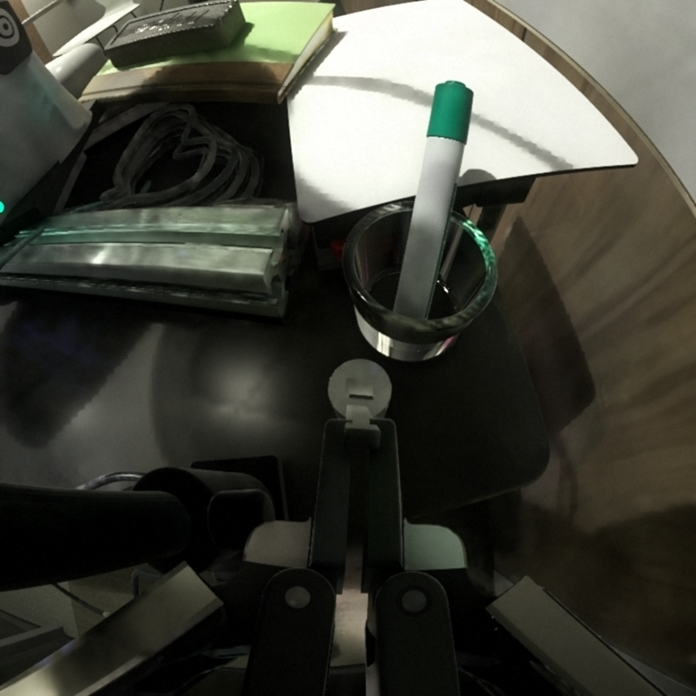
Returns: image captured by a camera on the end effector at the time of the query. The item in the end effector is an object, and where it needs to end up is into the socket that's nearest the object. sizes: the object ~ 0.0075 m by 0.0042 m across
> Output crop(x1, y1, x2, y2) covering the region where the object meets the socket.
crop(300, 370, 410, 480)
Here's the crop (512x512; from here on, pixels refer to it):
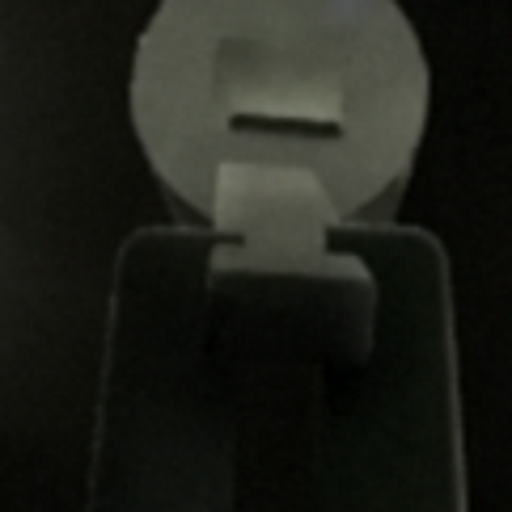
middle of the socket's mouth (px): (278,87)
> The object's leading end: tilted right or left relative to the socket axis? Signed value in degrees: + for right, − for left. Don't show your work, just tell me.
-2
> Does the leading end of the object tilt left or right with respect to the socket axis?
left
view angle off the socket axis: 14 deg
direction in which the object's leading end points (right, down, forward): [0.00, 0.08, 1.00]
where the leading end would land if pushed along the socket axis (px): (265,199)
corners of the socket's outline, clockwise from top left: (216,36), (350,47), (342,139), (206,128)
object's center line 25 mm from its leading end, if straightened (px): (255,121)
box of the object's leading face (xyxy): [215, 161, 313, 220]
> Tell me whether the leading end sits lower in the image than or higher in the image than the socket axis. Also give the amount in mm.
9.4 mm lower
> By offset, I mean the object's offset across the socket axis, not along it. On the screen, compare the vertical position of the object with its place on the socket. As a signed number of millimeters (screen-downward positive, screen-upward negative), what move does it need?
-9.4 mm
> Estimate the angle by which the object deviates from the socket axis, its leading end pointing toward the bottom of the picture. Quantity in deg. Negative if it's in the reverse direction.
-16
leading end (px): (264,191)
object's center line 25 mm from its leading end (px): (272,230)
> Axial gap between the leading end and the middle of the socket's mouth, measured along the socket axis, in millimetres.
Can't tell exactly from nearly end-on: roughly 0 to 7 mm. A look from the side would settle it.
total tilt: 17 deg
